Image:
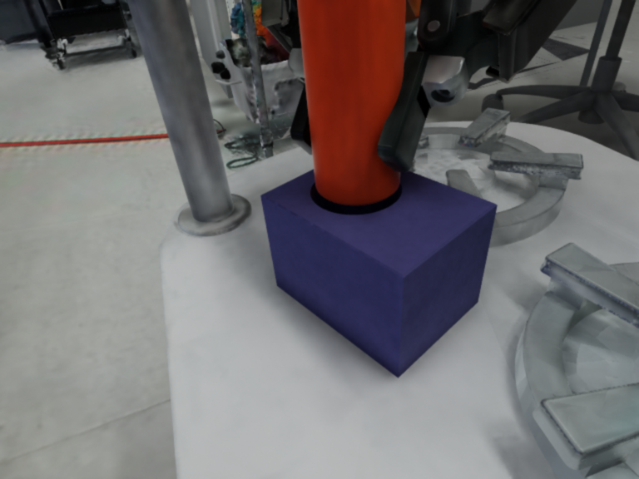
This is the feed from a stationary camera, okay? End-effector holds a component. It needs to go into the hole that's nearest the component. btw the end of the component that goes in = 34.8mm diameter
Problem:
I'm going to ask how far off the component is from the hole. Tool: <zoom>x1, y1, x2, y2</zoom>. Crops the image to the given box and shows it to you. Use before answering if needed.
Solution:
<zoom>230, 0, 530, 300</zoom>
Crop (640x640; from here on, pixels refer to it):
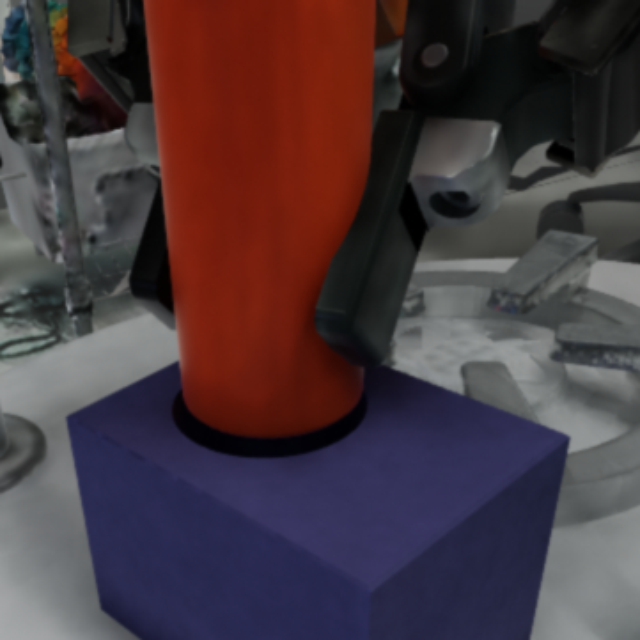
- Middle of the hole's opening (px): [268, 403]
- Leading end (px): [272, 393]
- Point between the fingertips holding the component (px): [250, 332]
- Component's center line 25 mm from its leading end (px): [268, 270]
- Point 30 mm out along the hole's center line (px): [264, 253]
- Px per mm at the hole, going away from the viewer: 2.7
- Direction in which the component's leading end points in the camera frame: [0.08, 0.79, 0.60]
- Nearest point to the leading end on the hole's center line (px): [268, 399]
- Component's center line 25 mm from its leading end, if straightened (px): [269, 270]
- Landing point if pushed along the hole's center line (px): [272, 396]
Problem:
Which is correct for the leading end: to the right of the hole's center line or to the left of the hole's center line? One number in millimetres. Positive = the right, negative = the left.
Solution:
+0.8
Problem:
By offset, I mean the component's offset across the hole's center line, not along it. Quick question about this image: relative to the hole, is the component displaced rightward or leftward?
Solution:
It's displaced rightward.
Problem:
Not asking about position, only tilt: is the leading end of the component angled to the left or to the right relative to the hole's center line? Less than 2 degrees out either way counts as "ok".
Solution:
ok
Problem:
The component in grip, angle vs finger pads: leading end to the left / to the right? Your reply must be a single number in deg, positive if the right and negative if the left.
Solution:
-1
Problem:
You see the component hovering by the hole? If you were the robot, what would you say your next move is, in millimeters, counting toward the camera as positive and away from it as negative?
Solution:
+2.6 mm
